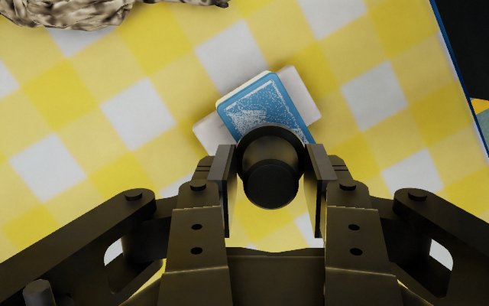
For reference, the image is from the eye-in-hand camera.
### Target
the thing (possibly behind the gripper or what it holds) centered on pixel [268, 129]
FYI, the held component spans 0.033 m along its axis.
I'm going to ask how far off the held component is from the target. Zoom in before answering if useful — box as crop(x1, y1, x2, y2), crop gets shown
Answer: crop(160, 0, 410, 250)
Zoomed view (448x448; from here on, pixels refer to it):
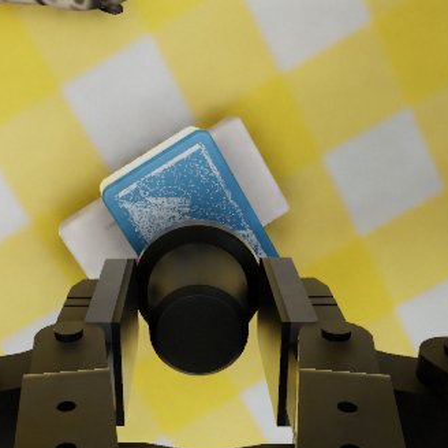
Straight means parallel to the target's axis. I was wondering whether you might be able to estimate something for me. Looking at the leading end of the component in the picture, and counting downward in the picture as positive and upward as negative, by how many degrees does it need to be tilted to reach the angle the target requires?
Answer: +4.5°
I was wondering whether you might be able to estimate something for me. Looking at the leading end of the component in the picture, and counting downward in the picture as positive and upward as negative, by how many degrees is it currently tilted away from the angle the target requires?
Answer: -4.5°
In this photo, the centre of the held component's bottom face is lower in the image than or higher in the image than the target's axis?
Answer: Lower
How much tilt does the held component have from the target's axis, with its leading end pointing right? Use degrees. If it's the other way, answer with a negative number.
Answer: 9.0
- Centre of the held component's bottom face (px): x=197, y=278
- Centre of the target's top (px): x=194, y=231
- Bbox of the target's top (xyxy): [96, 123, 287, 331]
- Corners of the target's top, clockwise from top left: x=96, y=192, x=205, y=123, x=287, y=268, x=184, y=331
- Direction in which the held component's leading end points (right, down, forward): [0.05, -0.33, 0.94]
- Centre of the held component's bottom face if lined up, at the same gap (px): x=198, y=236
